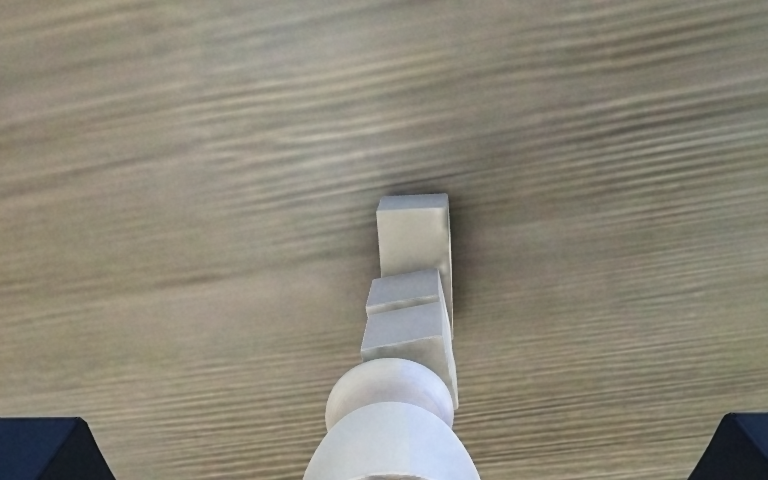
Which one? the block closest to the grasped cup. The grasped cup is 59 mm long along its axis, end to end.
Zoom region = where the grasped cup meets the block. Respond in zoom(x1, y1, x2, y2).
zoom(280, 230, 530, 480)
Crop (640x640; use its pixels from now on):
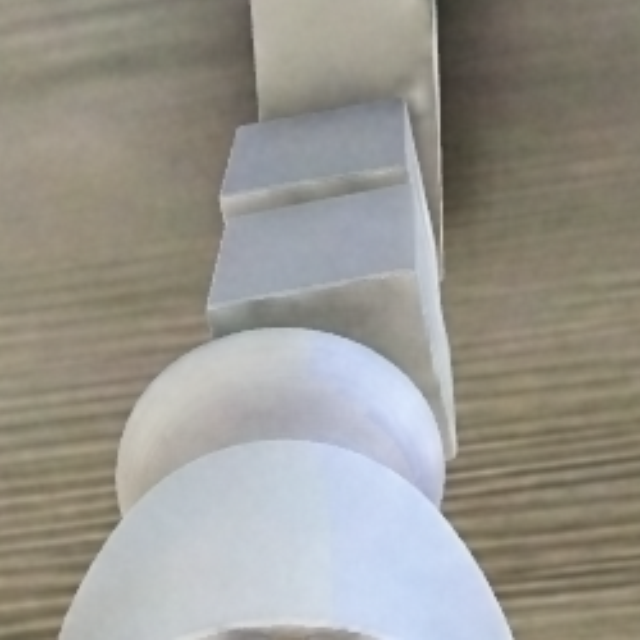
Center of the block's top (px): [332, 388]
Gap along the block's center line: 16 mm
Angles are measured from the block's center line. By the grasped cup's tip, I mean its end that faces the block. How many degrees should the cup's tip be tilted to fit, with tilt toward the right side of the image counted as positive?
3.8°
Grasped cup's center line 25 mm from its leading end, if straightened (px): [268, 602]
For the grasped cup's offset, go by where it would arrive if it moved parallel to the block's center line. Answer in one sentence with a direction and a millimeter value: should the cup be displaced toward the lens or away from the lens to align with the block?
It should be displaced 3 mm toward the lens.
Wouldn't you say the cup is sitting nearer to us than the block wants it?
No
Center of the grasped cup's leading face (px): [280, 469]
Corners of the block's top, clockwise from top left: [200, 311], [416, 271], [460, 464], [252, 498]
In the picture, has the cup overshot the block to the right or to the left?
It has overshot to the left.
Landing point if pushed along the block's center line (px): [286, 402]
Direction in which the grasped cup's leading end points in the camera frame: [0.00, -0.31, 0.95]
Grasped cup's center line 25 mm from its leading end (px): [283, 601]
